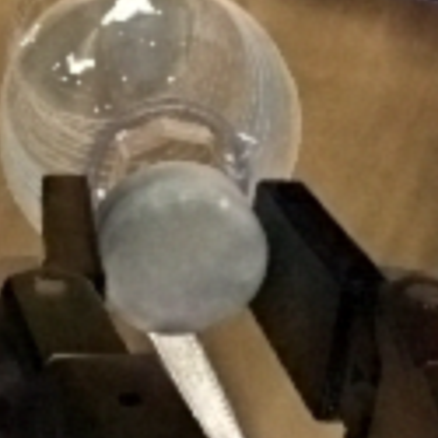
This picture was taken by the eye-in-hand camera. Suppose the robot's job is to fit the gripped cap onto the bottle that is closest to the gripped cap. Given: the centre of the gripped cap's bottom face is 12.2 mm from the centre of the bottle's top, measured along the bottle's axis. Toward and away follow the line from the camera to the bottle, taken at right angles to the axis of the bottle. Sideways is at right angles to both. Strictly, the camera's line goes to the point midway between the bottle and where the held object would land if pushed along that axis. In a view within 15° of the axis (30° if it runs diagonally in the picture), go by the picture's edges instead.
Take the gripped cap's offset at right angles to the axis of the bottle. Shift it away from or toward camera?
Toward
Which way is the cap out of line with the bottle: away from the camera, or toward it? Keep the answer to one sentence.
It is out of line away from the camera.
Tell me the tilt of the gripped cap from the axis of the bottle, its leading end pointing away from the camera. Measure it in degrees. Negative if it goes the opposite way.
-11
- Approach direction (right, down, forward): [0.08, -0.33, 0.94]
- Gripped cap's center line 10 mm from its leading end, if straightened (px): (177, 257)
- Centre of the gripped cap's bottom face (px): (169, 234)
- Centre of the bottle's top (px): (173, 189)
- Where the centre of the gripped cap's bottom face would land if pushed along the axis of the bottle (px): (161, 209)
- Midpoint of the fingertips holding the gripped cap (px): (166, 229)
